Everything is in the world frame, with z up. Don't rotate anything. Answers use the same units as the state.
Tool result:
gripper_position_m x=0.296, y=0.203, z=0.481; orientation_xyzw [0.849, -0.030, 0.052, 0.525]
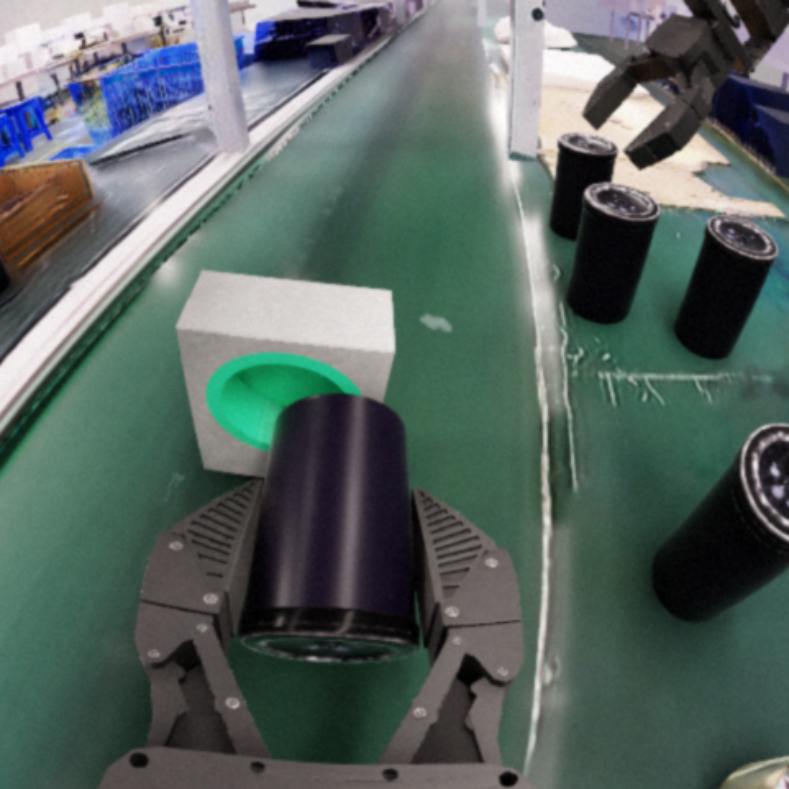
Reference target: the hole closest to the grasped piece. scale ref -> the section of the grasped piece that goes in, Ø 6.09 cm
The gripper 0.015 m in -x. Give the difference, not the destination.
x=-0.015, y=0.000, z=0.000
